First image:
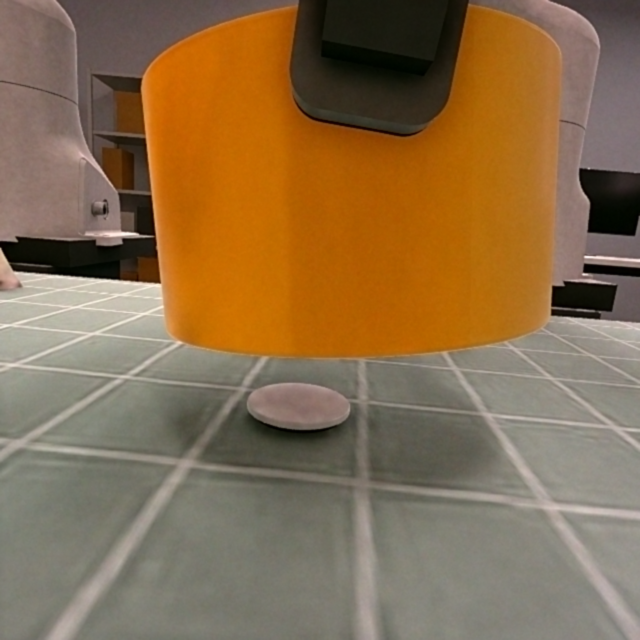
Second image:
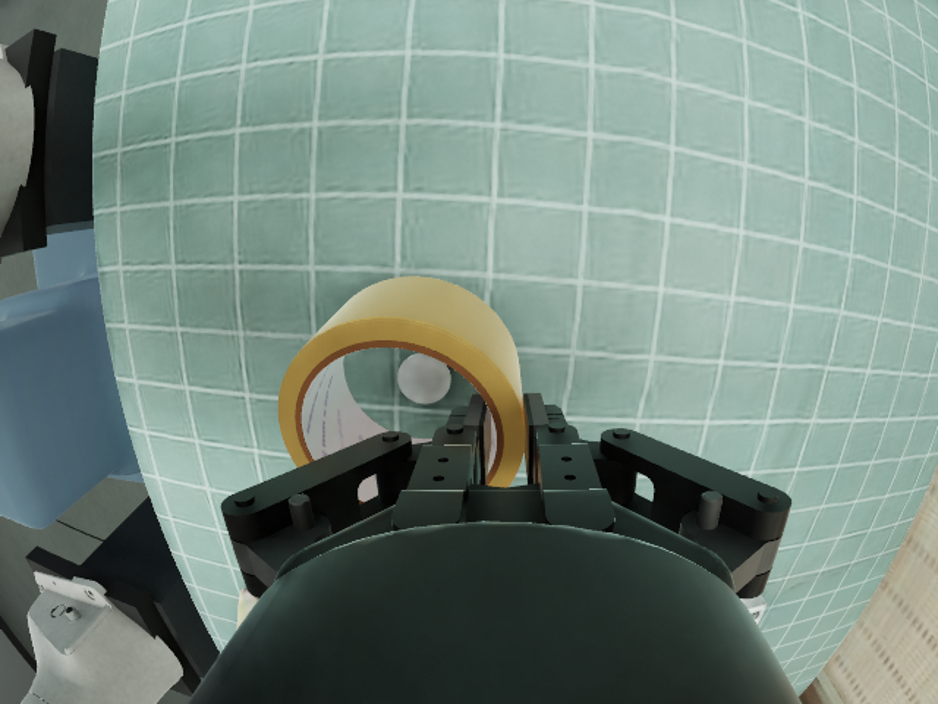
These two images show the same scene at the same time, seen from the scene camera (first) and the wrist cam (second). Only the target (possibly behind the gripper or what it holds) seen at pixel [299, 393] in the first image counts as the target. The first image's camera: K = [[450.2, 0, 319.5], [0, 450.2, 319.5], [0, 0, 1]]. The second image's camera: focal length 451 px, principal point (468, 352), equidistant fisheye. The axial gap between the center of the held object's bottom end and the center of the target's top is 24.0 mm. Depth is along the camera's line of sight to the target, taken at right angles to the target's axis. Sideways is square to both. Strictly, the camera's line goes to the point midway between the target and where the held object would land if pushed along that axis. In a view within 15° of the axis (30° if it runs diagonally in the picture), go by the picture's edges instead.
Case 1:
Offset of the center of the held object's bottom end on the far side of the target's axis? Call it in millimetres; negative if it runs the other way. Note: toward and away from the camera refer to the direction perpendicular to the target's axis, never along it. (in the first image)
-1

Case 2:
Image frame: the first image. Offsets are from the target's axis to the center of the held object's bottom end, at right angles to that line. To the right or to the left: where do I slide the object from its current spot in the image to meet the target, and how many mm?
To the left, 13 mm

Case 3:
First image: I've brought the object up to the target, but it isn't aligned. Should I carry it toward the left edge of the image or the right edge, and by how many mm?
The left edge, 13 mm

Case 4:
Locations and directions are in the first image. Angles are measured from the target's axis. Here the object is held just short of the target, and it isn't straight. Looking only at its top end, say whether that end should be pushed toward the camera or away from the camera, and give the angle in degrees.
Toward the camera, 2°
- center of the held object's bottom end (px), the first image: (351, 314)
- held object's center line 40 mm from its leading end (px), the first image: (347, 158)
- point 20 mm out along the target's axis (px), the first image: (304, 324)
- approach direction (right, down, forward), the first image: [-0.08, 0.98, 0.20]
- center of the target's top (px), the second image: (423, 380)
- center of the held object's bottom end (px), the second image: (418, 373)
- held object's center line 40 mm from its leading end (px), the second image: (402, 419)
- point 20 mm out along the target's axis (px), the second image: (418, 395)
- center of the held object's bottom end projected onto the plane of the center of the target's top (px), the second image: (424, 358)
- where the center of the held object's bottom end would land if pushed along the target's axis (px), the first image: (344, 399)

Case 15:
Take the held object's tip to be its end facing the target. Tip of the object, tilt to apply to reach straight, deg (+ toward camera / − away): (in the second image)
-7°

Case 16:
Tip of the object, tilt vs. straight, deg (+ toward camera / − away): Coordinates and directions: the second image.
7°

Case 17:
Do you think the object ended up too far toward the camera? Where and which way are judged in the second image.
Yes

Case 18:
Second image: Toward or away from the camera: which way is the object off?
Toward the camera
